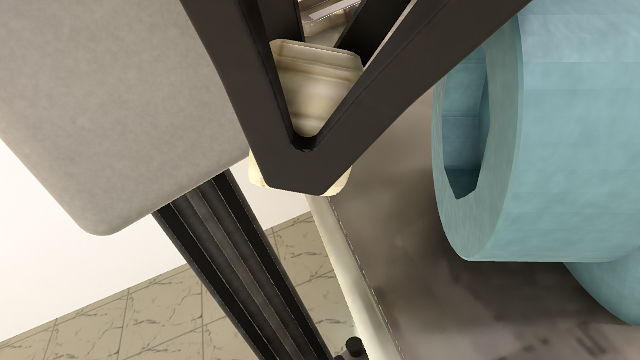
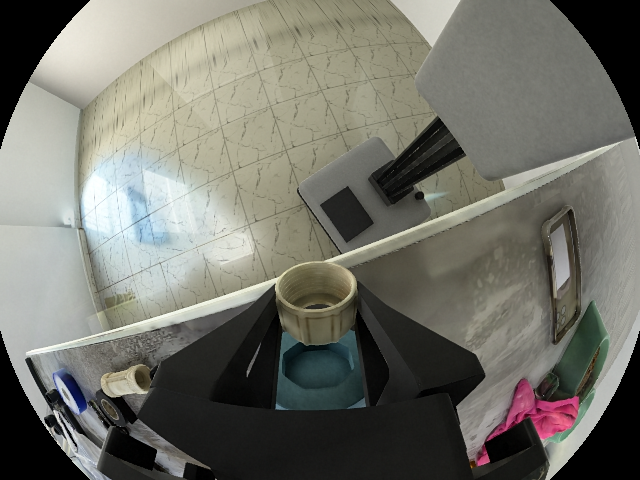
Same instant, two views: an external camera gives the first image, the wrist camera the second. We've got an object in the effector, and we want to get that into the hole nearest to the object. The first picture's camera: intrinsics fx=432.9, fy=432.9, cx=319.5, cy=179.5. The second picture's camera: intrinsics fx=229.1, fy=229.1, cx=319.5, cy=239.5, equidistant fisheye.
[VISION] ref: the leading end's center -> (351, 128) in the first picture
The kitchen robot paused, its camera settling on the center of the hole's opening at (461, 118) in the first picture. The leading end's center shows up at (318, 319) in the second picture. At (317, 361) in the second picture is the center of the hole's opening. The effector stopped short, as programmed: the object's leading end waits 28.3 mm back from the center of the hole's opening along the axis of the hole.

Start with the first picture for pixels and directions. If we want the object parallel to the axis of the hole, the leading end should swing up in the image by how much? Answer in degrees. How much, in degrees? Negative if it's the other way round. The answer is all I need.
9

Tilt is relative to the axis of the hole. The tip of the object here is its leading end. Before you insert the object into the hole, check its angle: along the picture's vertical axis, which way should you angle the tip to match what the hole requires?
Up

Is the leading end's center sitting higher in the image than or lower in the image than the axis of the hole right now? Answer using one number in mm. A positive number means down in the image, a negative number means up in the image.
2.5

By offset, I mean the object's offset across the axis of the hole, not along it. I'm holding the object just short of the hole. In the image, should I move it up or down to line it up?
up

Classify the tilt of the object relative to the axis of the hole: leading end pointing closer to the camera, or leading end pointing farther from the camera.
Farther

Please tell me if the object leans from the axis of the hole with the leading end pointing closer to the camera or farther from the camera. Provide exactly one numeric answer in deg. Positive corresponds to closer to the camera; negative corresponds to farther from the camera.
-6

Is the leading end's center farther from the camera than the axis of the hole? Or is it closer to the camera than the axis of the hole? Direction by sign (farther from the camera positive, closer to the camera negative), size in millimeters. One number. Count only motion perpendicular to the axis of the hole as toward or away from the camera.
4.1

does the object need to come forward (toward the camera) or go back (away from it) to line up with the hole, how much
forward, 4.1 mm
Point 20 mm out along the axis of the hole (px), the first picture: (383, 118)
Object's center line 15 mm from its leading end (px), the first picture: (297, 119)
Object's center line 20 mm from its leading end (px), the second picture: (316, 291)
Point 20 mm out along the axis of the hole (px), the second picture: (315, 336)
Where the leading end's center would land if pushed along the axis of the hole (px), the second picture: (320, 356)
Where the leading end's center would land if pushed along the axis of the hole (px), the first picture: (456, 128)

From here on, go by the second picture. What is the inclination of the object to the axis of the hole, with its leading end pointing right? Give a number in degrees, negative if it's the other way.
1

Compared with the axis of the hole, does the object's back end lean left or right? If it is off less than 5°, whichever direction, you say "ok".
ok
